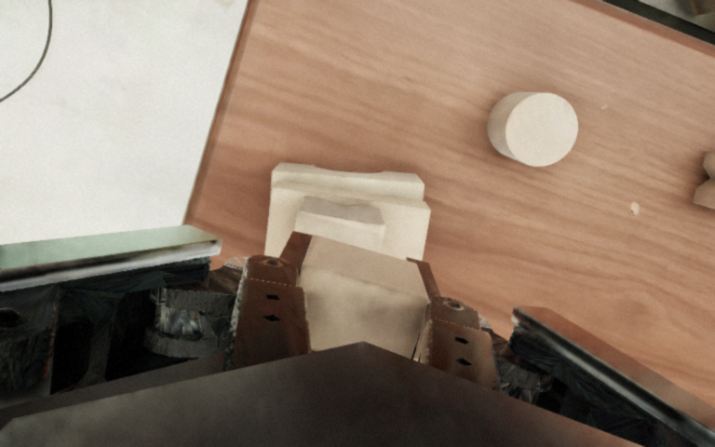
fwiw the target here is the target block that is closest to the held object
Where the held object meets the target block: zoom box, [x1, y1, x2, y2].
[240, 190, 490, 440]
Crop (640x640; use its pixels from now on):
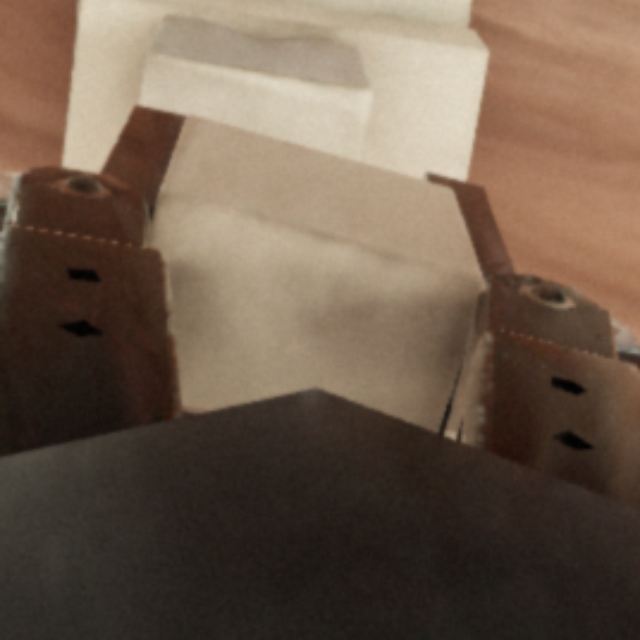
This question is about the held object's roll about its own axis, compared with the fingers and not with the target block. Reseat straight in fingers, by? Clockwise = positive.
-2.5°
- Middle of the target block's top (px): [242, 181]
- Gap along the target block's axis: 35 mm
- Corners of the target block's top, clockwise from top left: [145, 51], [376, 90], [335, 306], [111, 270]
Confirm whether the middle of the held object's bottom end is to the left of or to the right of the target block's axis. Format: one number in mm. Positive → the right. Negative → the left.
5
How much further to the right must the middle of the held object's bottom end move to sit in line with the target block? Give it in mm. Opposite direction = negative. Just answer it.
-5
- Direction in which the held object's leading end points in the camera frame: [0.00, -0.20, 0.98]
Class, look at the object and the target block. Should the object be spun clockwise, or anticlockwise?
anticlockwise
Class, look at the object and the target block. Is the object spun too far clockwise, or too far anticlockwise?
clockwise
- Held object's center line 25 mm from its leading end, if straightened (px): [287, 371]
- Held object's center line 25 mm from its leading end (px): [280, 366]
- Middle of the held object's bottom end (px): [284, 275]
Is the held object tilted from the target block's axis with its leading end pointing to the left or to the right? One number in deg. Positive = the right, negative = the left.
1.3
